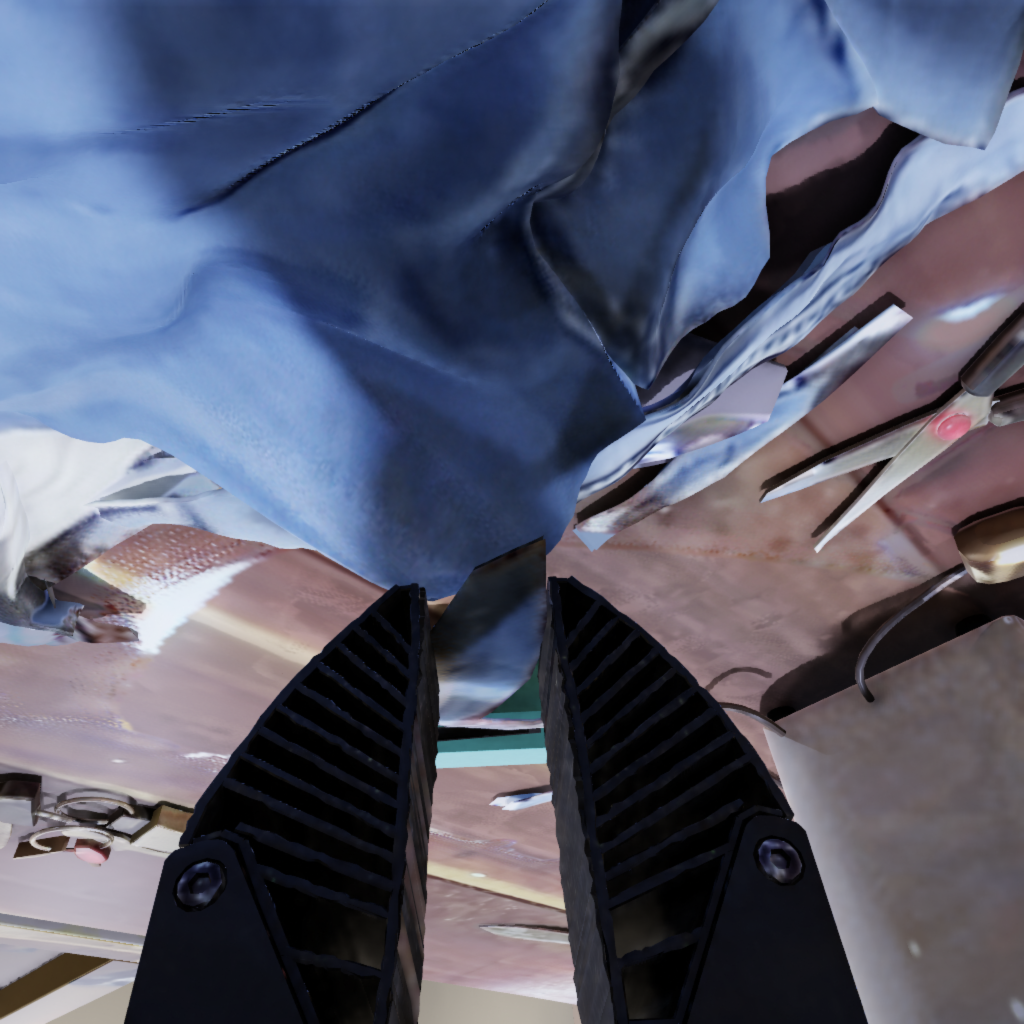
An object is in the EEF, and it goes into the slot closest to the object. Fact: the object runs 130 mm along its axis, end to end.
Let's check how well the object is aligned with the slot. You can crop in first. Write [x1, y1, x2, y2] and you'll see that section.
[290, 470, 740, 920]
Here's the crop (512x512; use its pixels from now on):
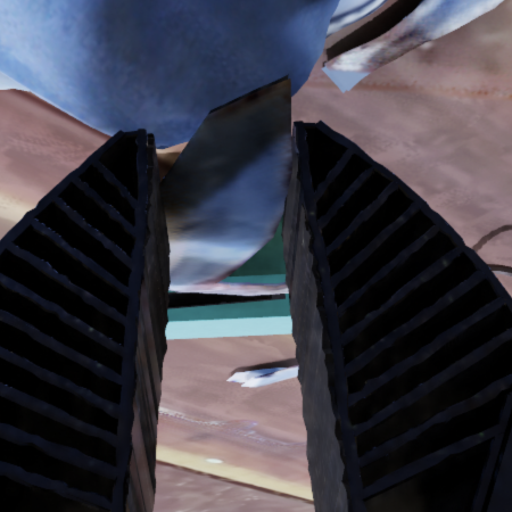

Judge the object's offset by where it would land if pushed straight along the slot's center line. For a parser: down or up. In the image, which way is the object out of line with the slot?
down

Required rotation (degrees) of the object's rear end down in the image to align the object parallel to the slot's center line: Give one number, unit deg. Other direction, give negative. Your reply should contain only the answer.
-1

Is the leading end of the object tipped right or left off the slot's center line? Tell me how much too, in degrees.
1 degree left

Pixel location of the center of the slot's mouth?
(201, 297)

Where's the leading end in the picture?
(259, 292)

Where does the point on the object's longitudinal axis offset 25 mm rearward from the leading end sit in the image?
(260, 273)

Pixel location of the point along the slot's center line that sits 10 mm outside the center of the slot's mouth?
(198, 290)

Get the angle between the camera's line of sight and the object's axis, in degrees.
10

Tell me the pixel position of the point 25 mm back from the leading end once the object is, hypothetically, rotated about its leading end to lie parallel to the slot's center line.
(257, 270)

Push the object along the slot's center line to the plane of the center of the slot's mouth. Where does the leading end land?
(262, 318)

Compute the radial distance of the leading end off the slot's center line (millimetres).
19.2
